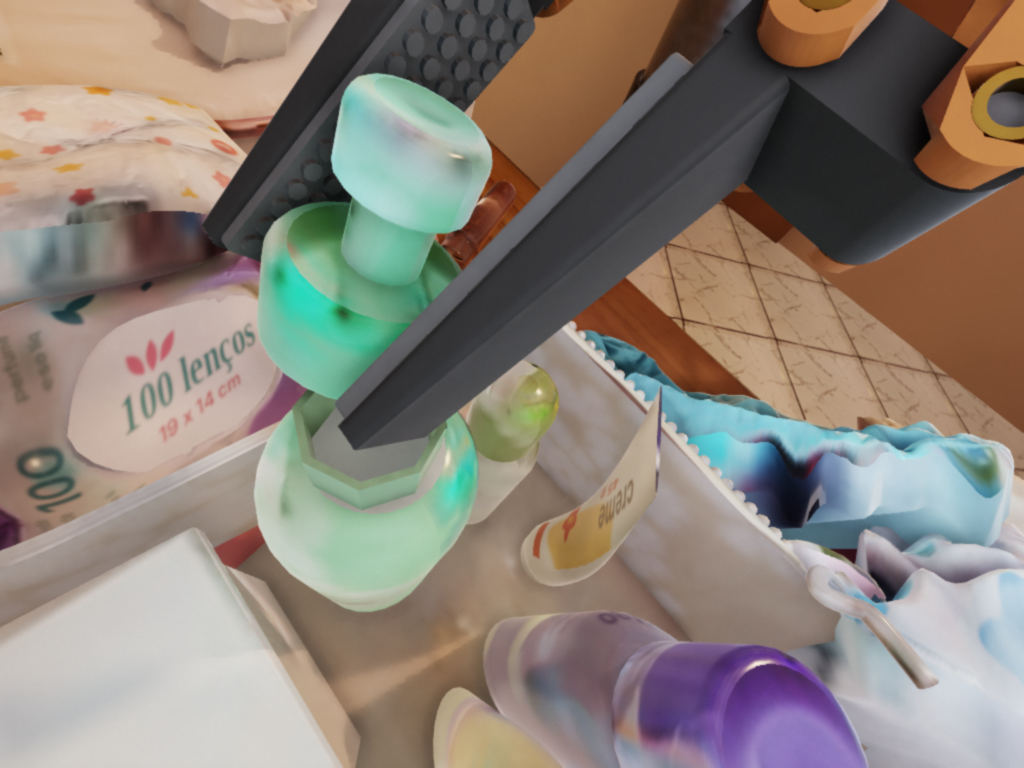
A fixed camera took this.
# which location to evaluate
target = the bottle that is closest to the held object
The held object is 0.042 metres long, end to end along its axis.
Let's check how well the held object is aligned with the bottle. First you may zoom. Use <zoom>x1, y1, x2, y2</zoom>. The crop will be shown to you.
<zoom>10, 50, 580, 620</zoom>
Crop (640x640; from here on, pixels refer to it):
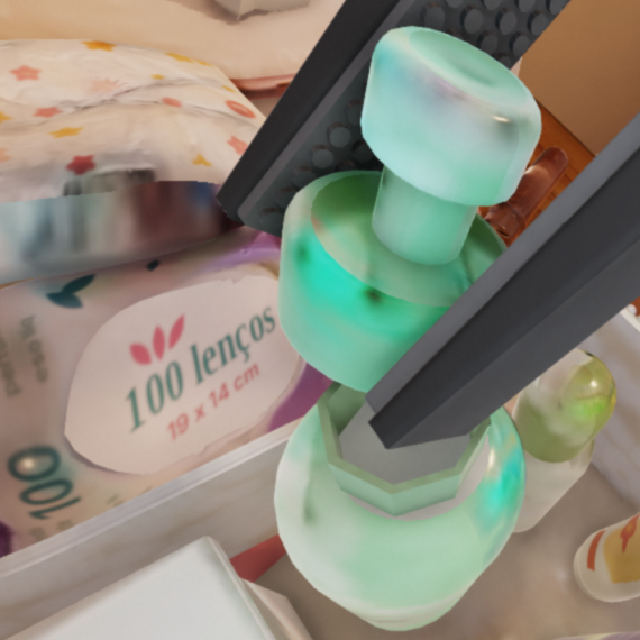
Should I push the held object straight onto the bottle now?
Not yet. Tilt the held object's rear end 14.3 degrees left and 6.1 degrees towards the camera, pivoting on its bottom. Shift the held object 1.6 mm right and 15.3 mm towards the camera. Then slide it straight on.
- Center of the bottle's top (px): (406,411)
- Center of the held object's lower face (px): (390,317)
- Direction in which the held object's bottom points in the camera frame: [-0.46, 0.58, 0.67]
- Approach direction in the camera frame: [-0.26, 0.49, 0.83]
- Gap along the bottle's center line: 5.7 mm
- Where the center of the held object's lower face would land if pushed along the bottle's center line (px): (392,336)
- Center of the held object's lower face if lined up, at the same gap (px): (406,395)
